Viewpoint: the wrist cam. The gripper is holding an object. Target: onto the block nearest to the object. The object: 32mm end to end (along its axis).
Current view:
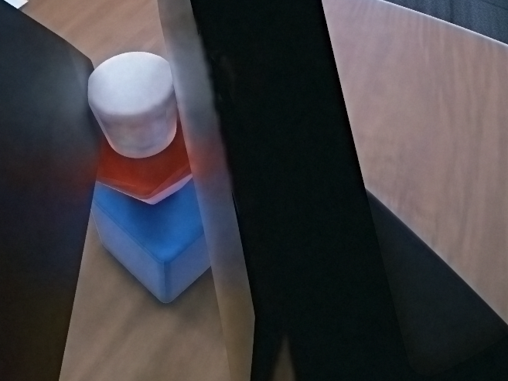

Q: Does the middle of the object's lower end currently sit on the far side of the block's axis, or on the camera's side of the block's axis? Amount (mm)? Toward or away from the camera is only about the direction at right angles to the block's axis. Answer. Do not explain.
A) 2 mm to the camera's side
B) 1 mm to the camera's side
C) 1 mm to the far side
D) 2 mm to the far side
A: D
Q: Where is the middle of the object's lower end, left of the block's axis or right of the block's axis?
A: Left
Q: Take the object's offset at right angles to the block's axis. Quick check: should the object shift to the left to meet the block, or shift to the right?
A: It should shift to the right.
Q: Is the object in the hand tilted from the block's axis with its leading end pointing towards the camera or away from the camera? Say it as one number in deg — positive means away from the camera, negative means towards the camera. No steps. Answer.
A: 0
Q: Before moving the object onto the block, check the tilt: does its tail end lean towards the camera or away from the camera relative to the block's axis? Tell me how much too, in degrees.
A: 0 degrees
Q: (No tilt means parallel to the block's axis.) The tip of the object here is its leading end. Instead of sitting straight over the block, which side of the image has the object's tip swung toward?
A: Right
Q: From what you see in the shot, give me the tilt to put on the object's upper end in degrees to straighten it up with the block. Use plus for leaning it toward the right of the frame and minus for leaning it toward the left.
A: 4°
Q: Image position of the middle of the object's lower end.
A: [152, 176]
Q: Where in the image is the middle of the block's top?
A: [169, 183]
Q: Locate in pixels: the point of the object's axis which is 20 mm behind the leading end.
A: [139, 122]
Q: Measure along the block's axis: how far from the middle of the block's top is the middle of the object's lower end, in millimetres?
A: 1 mm
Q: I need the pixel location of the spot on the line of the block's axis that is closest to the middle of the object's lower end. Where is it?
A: [169, 181]
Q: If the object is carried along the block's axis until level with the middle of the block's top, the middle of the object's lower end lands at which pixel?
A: [152, 179]
